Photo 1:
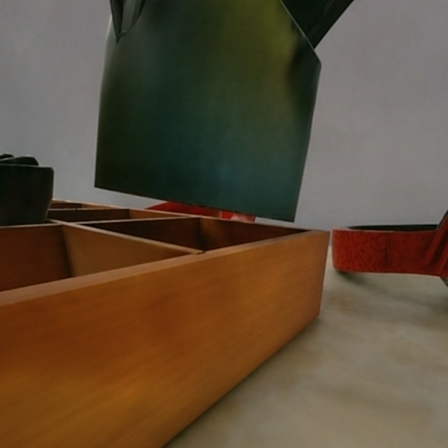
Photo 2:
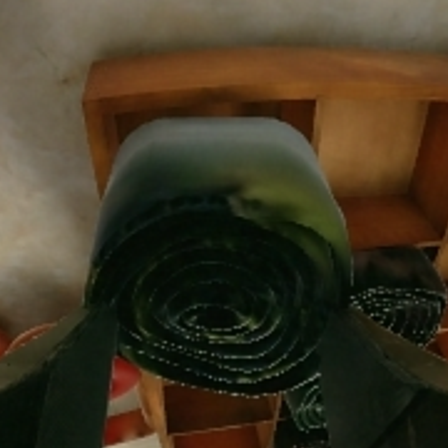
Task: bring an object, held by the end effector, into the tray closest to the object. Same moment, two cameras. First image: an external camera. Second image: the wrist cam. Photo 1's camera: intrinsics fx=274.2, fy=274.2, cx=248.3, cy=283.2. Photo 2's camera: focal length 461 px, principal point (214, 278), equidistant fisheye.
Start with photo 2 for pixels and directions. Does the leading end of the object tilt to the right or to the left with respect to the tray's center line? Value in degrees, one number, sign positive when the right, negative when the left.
+8
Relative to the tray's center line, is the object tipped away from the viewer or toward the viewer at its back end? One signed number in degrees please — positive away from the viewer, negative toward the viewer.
-4
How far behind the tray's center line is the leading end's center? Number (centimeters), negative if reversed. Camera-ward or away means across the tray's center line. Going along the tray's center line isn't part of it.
+0.01
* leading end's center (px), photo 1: (201, 208)
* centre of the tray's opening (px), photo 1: (200, 227)
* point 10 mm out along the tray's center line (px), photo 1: (200, 206)
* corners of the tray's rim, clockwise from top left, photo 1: (70, 224), (200, 217), (313, 230), (200, 252)
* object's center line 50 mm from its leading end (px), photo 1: (216, 91)
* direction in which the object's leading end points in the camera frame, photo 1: [-0.17, 0.96, 0.21]
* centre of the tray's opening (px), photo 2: (214, 193)
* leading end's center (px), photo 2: (215, 206)
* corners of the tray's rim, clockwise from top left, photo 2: (102, 115), (317, 98), (298, 255), (131, 275)
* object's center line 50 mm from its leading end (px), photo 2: (214, 294)
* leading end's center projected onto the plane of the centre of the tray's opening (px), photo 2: (212, 194)
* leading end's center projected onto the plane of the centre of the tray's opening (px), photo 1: (201, 227)
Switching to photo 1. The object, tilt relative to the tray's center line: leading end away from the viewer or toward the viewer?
toward
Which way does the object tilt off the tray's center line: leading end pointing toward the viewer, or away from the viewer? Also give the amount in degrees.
toward, 5 degrees
